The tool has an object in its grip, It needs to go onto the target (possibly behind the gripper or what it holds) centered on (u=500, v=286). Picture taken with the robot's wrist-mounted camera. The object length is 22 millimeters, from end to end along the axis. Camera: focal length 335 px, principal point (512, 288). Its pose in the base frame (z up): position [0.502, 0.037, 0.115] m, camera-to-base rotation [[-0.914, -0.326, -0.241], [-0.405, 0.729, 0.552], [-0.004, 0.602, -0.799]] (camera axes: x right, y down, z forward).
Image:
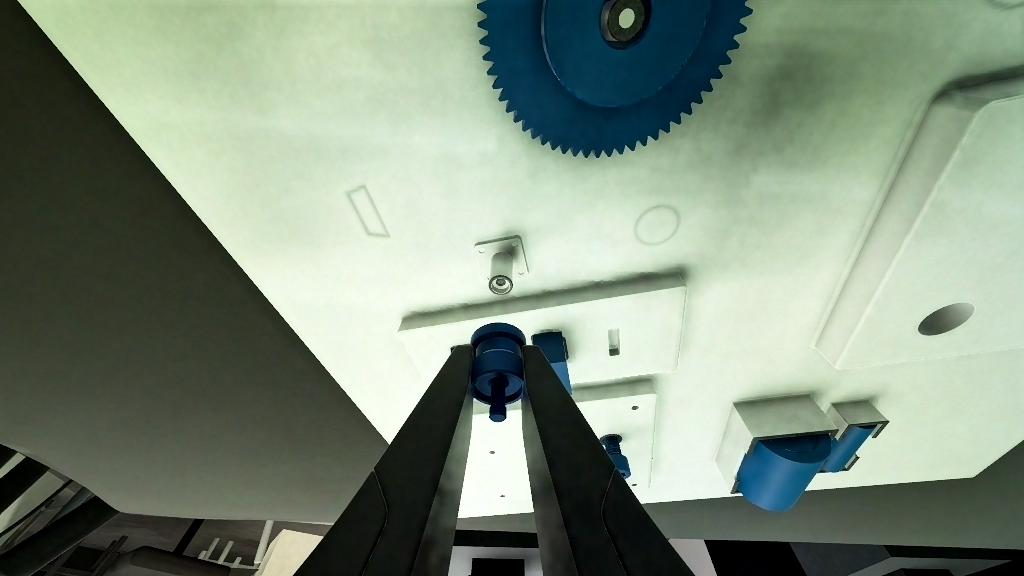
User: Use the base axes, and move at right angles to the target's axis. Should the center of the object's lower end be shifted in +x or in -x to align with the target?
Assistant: -x
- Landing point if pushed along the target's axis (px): (501, 278)
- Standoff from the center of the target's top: 29.0 mm
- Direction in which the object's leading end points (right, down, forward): [-0.02, -0.61, 0.79]
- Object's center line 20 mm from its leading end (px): (497, 408)
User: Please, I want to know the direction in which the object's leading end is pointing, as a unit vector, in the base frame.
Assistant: [0.03, 0.00, -1.00]
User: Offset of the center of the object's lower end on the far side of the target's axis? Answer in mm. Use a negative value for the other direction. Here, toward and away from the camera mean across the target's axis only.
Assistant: -3.4
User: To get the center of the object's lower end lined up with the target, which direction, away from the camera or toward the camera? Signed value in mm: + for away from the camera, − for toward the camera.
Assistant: 3.4
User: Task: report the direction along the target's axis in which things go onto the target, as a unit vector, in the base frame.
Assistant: [0.00, 0.00, -1.00]
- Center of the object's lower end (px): (498, 341)
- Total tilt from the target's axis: 1°
